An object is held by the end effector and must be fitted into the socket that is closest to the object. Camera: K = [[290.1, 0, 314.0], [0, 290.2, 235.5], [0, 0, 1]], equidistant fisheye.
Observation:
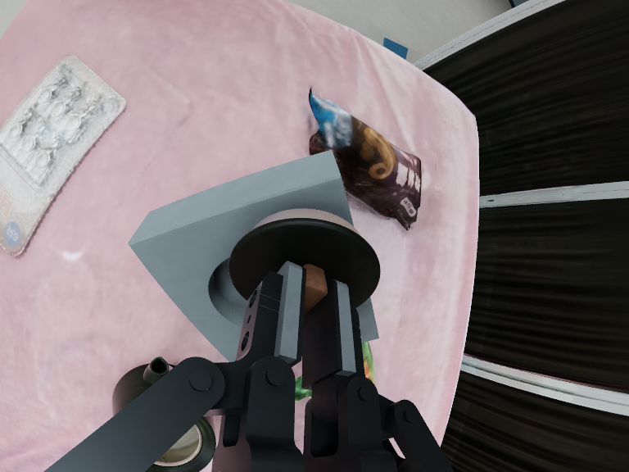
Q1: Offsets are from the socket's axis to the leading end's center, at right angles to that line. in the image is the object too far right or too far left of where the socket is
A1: too far right
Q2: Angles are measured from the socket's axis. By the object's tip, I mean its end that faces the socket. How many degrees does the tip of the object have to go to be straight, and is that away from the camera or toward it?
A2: 7°, away from the camera
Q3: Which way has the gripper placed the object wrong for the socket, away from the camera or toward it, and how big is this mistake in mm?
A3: Toward the camera, 35.0 mm.
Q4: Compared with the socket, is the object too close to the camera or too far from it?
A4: Too close
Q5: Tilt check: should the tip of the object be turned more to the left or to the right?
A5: left
